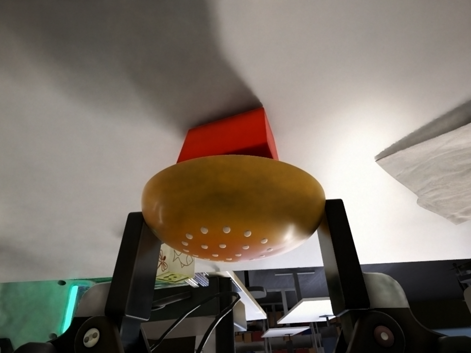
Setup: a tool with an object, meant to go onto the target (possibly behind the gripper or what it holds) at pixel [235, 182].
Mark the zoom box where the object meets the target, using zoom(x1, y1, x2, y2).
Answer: zoom(80, 70, 350, 340)
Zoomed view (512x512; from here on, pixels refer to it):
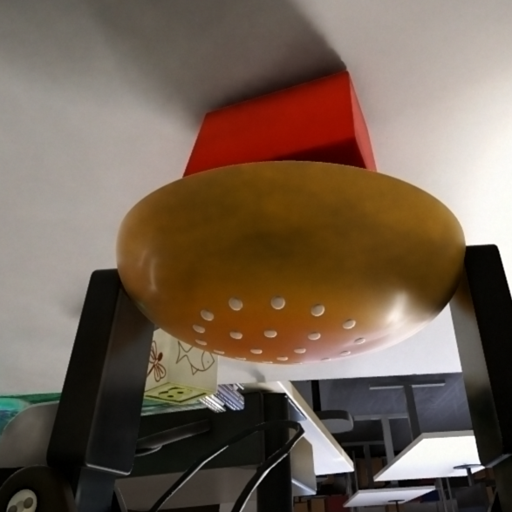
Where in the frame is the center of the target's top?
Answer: [295, 213]
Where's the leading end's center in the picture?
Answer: [291, 261]
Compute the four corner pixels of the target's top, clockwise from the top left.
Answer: [176, 185], [356, 137], [393, 237], [252, 267]
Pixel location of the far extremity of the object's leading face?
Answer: [295, 317]
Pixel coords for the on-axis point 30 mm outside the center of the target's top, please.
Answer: [303, 336]
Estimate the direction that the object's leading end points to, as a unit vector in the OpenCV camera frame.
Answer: [0.00, -0.84, 0.54]
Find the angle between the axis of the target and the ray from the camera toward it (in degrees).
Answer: 56
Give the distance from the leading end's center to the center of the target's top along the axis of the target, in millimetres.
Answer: 13
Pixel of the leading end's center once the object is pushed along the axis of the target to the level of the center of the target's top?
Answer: [288, 213]
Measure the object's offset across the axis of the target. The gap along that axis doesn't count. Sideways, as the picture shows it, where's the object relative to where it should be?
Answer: Too far left
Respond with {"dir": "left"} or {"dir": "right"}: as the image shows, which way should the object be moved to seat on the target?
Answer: {"dir": "right"}
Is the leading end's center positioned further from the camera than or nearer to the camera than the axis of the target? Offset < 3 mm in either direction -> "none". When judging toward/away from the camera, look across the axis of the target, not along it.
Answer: none
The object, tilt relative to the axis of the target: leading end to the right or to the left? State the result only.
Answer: Right
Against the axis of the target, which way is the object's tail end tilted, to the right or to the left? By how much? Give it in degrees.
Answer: 3° left
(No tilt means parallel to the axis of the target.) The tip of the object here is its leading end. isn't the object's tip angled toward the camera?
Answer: yes
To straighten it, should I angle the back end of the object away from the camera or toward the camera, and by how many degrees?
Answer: Toward the camera, 3 degrees
